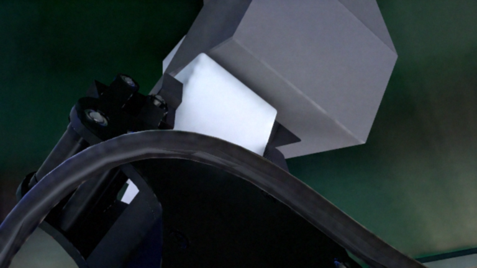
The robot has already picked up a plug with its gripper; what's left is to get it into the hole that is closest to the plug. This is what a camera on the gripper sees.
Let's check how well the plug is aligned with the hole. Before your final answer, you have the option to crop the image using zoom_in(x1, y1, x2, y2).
zoom_in(120, 0, 380, 260)
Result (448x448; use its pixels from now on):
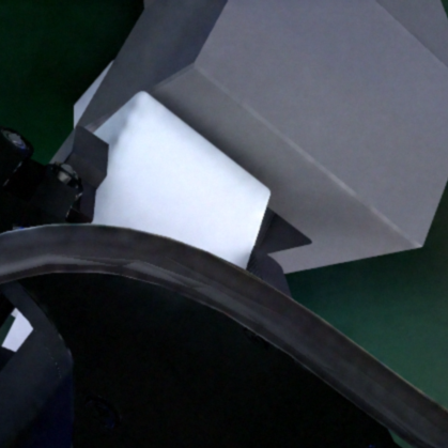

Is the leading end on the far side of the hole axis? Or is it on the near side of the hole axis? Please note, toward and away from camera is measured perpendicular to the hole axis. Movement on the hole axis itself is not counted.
near side

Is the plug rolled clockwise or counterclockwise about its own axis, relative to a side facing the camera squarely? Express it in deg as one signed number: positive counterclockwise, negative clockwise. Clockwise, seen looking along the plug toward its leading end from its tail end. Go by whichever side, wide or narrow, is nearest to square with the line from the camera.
-21

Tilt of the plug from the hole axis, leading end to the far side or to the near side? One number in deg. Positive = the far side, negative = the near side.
16

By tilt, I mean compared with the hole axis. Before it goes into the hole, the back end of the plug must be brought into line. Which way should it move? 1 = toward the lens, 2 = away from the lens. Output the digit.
2

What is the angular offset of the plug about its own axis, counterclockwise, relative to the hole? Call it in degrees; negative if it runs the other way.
2

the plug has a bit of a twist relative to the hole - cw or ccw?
ccw

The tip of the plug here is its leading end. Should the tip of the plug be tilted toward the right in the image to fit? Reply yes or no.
yes
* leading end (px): [179, 163]
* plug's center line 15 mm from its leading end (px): [159, 212]
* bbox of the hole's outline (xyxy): [134, 145, 315, 257]
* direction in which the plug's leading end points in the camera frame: [0.27, -0.73, 0.63]
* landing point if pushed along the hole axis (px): [187, 147]
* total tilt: 17°
